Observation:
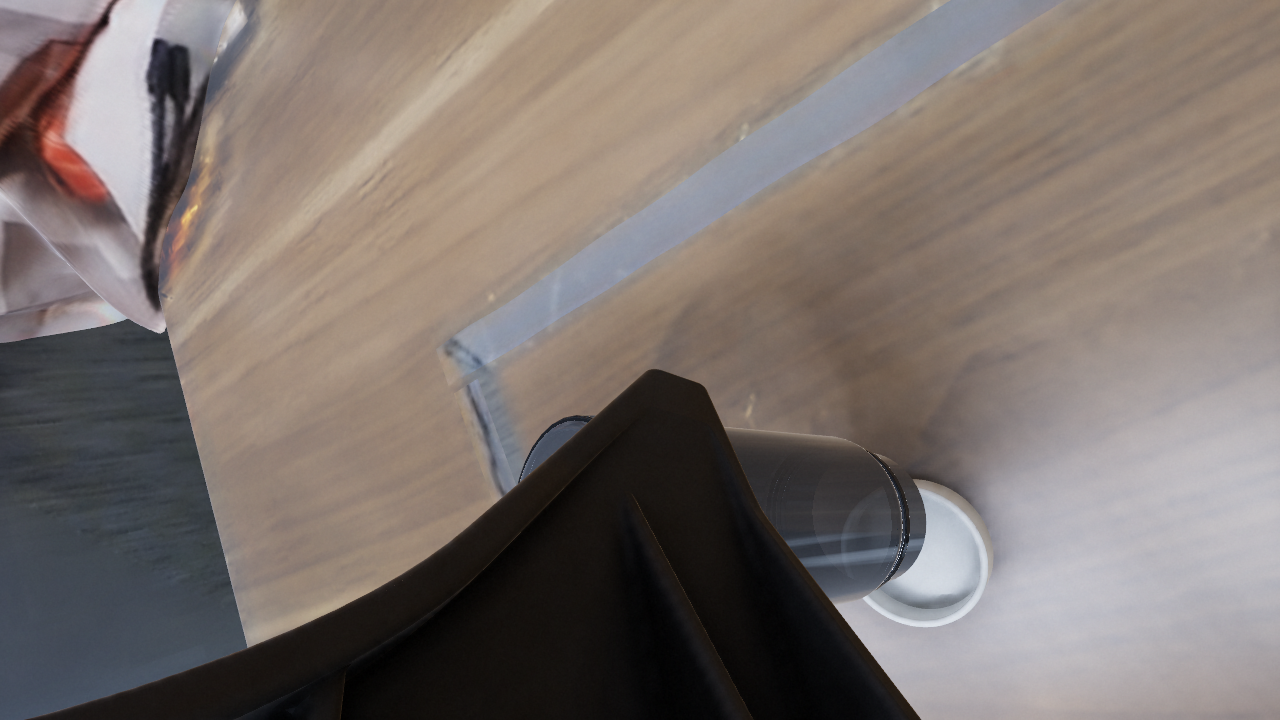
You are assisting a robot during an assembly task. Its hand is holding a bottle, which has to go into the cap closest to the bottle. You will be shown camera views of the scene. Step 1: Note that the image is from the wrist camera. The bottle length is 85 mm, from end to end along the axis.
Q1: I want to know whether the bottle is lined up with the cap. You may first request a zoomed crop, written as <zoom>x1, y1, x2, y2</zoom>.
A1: <zoom>660, 270, 1110, 720</zoom>
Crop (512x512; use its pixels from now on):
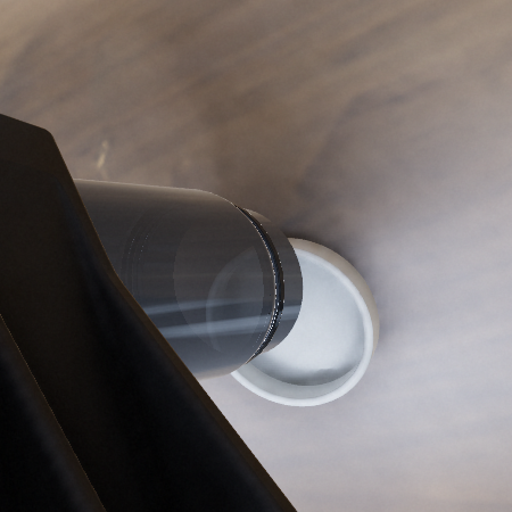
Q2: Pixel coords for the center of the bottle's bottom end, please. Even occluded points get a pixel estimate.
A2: (233, 280)
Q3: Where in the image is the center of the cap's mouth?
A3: (284, 326)
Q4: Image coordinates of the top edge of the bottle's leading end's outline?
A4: (241, 207)
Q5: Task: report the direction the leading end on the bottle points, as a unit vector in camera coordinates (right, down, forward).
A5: [0.76, 0.12, 0.64]
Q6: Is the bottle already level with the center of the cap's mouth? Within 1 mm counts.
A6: No
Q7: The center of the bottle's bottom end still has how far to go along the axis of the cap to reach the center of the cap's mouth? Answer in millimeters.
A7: 17 mm
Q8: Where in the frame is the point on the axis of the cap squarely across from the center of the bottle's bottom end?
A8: (265, 349)
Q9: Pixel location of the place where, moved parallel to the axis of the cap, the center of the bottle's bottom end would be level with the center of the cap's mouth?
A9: (254, 263)
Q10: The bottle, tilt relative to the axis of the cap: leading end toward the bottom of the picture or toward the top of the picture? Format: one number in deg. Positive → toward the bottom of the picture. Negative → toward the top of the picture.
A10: 9
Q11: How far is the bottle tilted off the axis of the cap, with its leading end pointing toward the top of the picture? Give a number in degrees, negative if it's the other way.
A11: -9
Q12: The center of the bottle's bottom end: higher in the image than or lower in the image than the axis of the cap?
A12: Higher
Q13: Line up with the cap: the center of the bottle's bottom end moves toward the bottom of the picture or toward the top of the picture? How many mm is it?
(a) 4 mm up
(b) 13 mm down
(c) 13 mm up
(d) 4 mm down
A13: b
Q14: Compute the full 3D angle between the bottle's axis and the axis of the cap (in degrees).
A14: 20
